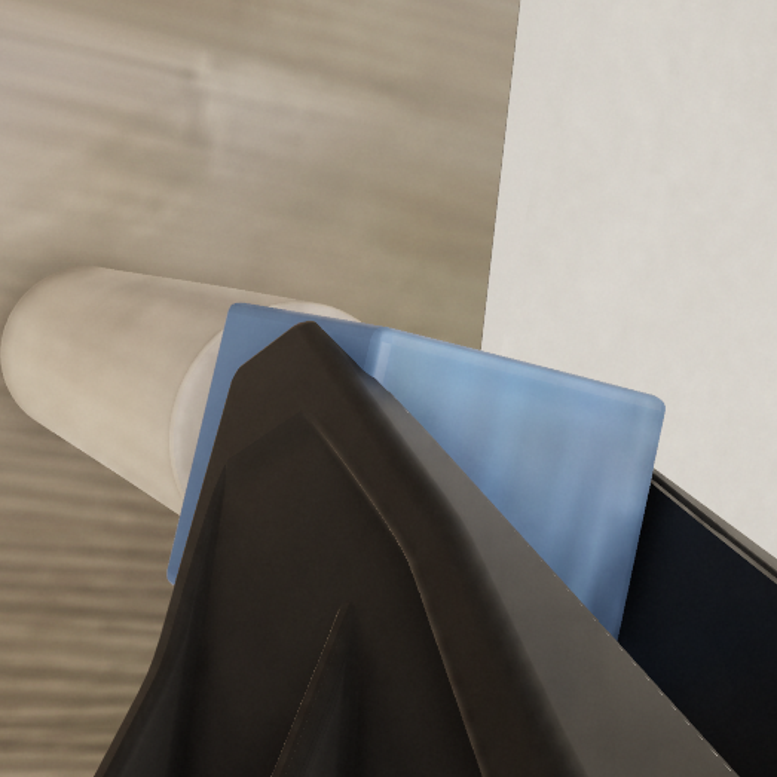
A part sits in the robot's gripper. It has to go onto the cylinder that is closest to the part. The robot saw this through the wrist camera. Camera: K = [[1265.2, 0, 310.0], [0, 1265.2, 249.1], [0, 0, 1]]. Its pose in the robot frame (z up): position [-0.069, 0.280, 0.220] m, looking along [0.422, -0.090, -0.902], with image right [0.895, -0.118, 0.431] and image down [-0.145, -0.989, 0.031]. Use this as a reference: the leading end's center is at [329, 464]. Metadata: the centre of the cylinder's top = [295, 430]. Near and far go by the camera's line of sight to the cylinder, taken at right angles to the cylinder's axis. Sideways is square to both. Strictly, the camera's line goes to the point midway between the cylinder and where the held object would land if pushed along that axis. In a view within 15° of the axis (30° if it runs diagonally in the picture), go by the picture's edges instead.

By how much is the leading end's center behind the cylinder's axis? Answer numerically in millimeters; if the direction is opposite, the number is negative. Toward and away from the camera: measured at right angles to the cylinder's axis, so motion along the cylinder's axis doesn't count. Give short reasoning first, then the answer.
Leading end at [329, 464], cylinder at [295, 430]
Gap along the axis ≈ 17.6 mm
Pushed straight on, it lands at [259, 435]
Its miss has a component of 31.7 px toward the viewer
Scale that way ≈ 7.94 px/mm
Offset = 31.7 / 7.94 = 4.0 mm
Final answer: -4.0

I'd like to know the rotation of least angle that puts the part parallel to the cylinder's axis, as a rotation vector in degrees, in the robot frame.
[0, -1, 0]

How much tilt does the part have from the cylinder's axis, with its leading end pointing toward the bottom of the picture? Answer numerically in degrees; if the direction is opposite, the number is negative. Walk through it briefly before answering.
Leading end at [329, 464]
10 mm back along its center line: [379, 484]
If it were straight, that would be at [377, 484]
The difference has a component of 1.3 px toward the top of the picture
At about 10.9 px/mm, that's 1.3 / 10.9 = 0.1 mm
Its rear end leans asin(0.1 / 10) = 1° that way, so its leading end points toward the bottom of the picture
Final answer: 1

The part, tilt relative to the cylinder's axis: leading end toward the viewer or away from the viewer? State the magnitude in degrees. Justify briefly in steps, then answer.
Leading end at [329, 464]
10 mm back along its center line: [379, 484]
If it were straight, that would be at [377, 484]
The difference has a component of 2.0 px away from the viewer
At about 9.3 px/mm, that's 2.0 / 9.3 = 0.2 mm
Its rear end leans asin(0.2 / 10) = 1° that way, so its leading end points toward the viewer
Final answer: 1° toward

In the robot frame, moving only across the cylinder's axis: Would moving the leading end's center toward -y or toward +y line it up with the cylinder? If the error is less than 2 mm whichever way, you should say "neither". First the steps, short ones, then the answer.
Move toward the bottom of the picture ≈ -2.0 mm, along [-0.52, -0.85, 0.00]
Move away from the viewer ≈ 4.0 mm, along [0.85, -0.52, 0.00]
y: -2.0 × -0.85 + 4.0 × -0.52 = -0.4 mm
Final answer: neither

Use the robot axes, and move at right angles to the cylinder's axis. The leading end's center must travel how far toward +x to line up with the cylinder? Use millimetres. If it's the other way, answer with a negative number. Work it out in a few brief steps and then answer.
Move toward the bottom of the picture ≈ -2.0 mm, along [-0.52, -0.85, 0.00]
Move away from the viewer ≈ 4.0 mm, along [0.85, -0.52, 0.00]
x: -2.0 × -0.52 + 4.0 × 0.85 = 4.4 mm
Final answer: 4.4

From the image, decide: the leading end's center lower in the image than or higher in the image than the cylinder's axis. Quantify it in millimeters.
2.0 mm lower

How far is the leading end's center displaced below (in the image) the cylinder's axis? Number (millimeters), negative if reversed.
2.0

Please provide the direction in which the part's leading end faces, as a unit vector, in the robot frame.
[-0.02, 0.00, -1.00]

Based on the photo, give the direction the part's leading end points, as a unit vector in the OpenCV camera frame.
[-0.45, -0.03, 0.89]

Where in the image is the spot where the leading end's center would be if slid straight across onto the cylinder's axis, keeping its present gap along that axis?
[368, 458]

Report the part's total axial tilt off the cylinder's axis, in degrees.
1
